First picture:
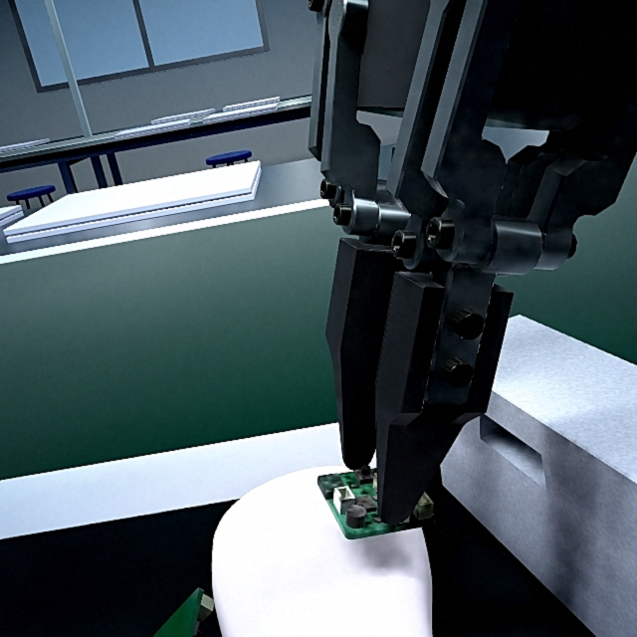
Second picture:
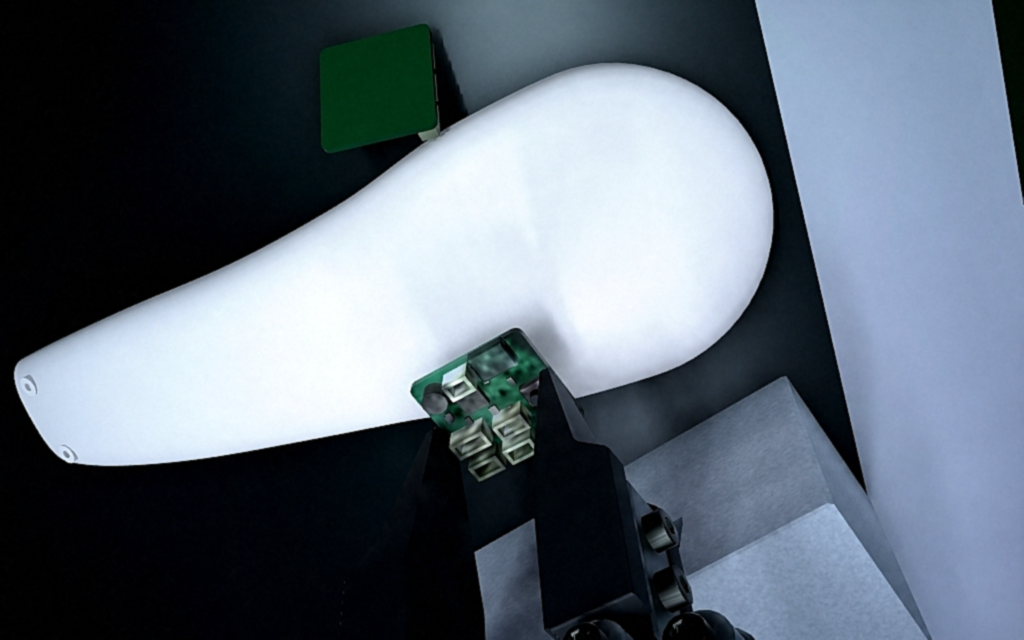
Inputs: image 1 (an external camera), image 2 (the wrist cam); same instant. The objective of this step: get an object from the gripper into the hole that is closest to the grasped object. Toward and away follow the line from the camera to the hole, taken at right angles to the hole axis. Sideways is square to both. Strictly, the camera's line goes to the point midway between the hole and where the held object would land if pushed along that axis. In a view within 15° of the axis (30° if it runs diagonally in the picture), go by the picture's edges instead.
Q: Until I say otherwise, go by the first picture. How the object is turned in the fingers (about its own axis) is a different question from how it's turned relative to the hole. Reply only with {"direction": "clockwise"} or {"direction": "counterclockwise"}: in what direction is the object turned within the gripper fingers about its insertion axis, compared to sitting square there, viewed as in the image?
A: {"direction": "clockwise"}
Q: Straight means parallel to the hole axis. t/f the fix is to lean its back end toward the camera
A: false
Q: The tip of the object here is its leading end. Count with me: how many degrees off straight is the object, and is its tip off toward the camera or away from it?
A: 6 degrees, away from the camera.
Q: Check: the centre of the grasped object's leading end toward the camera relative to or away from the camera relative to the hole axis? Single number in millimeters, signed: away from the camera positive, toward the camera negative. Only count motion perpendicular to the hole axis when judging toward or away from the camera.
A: 0.0
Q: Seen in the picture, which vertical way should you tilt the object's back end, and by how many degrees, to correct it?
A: Down, 11°
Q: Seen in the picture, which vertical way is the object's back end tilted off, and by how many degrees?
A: Up, 11°
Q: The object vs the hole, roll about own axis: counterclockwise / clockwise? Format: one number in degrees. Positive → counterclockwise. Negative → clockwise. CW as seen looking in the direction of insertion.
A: -3
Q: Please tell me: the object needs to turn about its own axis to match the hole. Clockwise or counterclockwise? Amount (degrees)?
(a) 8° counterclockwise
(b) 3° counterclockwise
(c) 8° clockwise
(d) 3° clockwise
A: b
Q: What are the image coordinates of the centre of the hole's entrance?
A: [509, 446]
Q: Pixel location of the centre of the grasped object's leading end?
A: [415, 485]
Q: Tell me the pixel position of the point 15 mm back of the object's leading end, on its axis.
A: [361, 494]
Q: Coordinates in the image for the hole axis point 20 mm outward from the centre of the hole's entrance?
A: [445, 472]
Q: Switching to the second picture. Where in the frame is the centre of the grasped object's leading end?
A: [532, 451]
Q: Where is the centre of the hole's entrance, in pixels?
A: [620, 564]
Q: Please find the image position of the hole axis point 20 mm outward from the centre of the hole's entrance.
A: [560, 486]
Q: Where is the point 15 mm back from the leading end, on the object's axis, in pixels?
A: [486, 395]
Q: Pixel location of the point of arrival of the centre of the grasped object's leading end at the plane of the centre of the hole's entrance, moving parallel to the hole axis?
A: [619, 564]
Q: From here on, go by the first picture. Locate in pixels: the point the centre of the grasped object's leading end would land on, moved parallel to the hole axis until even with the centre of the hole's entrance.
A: [510, 448]
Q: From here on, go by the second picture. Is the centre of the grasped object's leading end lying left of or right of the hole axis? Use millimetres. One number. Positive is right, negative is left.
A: -0.1
